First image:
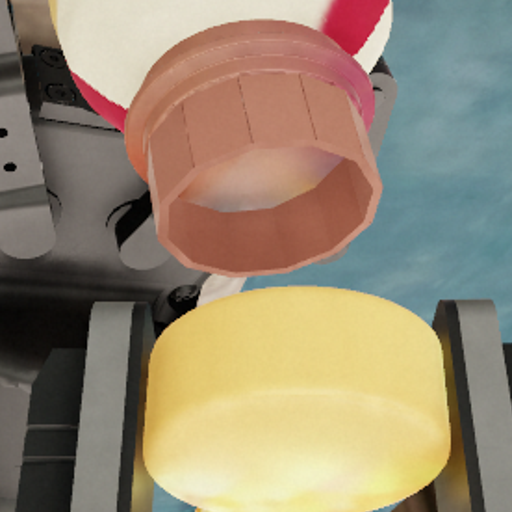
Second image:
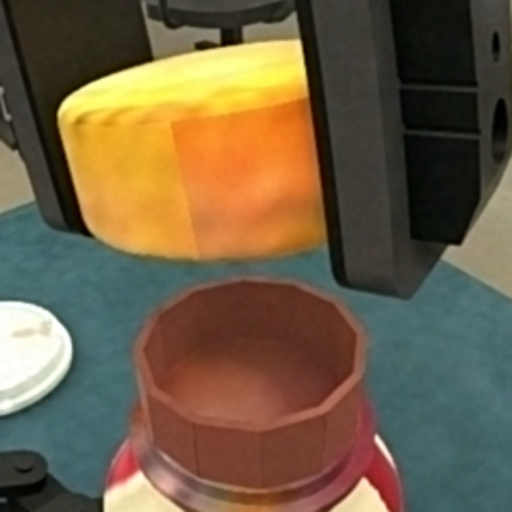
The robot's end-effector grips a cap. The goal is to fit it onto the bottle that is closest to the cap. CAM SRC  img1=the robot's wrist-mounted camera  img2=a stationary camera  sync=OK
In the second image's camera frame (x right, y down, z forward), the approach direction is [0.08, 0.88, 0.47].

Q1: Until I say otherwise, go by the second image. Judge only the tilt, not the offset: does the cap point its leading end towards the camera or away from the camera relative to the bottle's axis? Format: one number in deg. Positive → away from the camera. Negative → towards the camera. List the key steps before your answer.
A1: If it were straight, the cap would be seen about 62° from end-on
It's seen about 68° from end-on
Its tail end leans 68 - 62 = 6° away from the camera, so its leading end points towards the camera
Final answer: -6
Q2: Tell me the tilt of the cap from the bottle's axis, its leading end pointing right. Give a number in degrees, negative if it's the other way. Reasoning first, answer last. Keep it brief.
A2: Leading end at (244, 196)
10 mm back along its center line: (230, 119)
If it were straight, that would be at (240, 121)
The difference has a component of 10.2 px left
At about 8.53 px/mm, that's 10.2 / 8.53 = 1.2 mm
Its tail end leans asin(1.2 / 10) = 7° that way, so its leading end points right
Final answer: 7
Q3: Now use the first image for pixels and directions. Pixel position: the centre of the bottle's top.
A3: (271, 215)
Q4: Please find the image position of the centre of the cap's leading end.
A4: (299, 353)
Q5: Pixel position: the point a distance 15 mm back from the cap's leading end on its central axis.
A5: (302, 458)
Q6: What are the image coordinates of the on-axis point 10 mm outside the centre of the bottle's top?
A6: (283, 273)
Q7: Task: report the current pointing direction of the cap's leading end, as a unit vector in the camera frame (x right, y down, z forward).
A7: [-0.06, -0.84, 0.55]
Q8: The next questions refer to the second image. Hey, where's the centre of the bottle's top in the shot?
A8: (250, 342)
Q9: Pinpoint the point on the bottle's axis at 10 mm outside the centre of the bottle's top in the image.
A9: (248, 285)
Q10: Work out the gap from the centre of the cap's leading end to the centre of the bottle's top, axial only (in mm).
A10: 23.1 mm
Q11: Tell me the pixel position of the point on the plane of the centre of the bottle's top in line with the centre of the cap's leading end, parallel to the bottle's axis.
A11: (250, 340)
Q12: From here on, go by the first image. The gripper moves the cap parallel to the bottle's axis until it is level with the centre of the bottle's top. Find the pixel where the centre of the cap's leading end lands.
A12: (269, 214)
